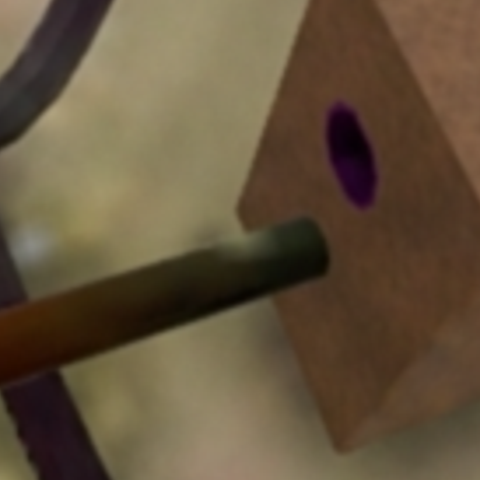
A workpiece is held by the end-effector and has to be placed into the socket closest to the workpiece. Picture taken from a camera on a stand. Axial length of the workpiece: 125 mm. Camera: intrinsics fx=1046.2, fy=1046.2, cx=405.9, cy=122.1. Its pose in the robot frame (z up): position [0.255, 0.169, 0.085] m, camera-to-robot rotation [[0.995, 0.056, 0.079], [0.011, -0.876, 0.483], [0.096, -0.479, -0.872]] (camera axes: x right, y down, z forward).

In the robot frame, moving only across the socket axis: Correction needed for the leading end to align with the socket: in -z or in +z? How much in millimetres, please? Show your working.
Move down in the image ≈ -6.2 mm, along [0.31, -0.87, -0.39]
Move away from the camera ≈ 1.2 mm, along [-0.35, 0.27, -0.89]
z: -6.2 × -0.39 + 1.2 × -0.89 = 1.4 mm
So: +z, 1.4 mm

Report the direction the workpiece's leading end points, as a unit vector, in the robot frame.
[0.88, 0.42, -0.23]

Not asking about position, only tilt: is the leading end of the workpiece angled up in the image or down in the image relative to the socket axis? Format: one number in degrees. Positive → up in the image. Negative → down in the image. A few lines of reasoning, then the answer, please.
Leading end at x=316, y=246
20 mm back along its center line: x=56, y=321
If it were straight, that would be at x=57, y=323
The difference has a component of 1.2 px up in the image
At about 14.48 px/mm, that's 1.2 / 14.48 = 0.1 mm
Its back end leans asin(0.1 / 20) = 0° that way
So: 0

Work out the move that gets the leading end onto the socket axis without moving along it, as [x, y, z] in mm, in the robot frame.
[-2.4, 5.7, 1.3]

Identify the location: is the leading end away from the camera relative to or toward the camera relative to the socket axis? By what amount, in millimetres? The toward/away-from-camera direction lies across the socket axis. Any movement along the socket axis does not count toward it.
Toward, 1.2 mm

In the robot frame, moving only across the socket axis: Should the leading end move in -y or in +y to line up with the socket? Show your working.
Move down in the image ≈ -6.2 mm, along [0.31, -0.87, -0.39]
Move away from the camera ≈ 1.2 mm, along [-0.35, 0.27, -0.89]
y: -6.2 × -0.87 + 1.2 × 0.27 = 5.7 mm
So: +y

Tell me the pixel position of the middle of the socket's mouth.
x=350, y=155

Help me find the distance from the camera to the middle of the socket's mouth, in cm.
8.6 cm

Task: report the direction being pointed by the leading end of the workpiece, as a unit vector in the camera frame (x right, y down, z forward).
[0.86, -0.21, 0.47]

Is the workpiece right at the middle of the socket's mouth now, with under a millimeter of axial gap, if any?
No

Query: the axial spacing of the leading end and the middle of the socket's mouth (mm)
5.4 mm

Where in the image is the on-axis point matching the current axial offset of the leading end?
x=290, y=171

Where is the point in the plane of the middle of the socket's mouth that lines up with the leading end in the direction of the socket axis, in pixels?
x=376, y=228

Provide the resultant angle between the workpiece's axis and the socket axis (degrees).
0 degrees
